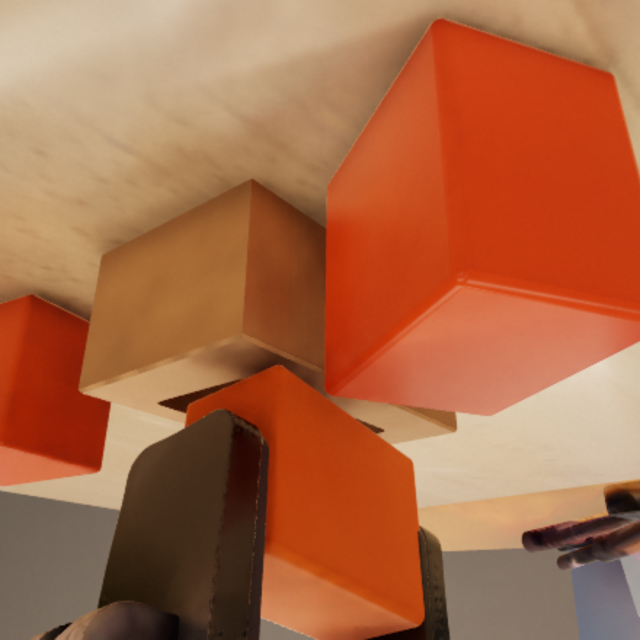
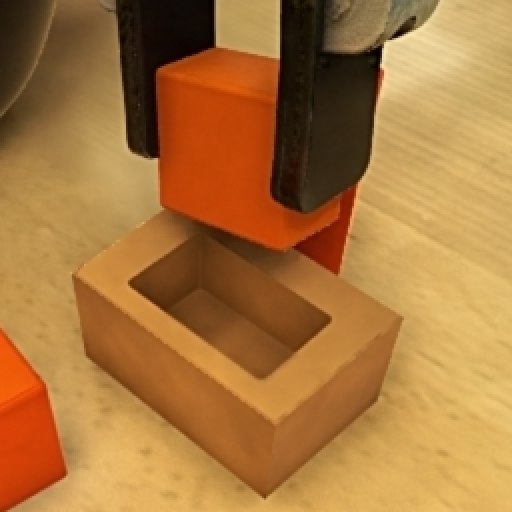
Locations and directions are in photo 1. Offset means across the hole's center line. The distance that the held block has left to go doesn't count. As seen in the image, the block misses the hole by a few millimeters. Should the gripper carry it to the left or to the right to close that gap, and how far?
To the left, 5.3 mm
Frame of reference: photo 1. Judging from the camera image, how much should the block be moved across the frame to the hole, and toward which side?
5.3 mm toward the left
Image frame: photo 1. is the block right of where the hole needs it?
yes
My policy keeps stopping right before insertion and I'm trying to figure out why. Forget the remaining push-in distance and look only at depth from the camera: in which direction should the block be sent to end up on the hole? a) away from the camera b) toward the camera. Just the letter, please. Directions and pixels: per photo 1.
a
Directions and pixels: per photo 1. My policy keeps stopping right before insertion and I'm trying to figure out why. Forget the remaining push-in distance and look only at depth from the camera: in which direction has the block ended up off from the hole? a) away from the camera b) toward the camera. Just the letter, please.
b
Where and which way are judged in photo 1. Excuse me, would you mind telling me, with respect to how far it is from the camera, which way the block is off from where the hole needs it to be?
Too near the camera
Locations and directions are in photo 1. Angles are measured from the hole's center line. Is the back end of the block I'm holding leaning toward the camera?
Yes.
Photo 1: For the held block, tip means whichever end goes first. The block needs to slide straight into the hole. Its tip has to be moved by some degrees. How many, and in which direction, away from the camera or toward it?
15 degrees, toward the camera.
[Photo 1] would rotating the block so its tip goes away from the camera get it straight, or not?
no
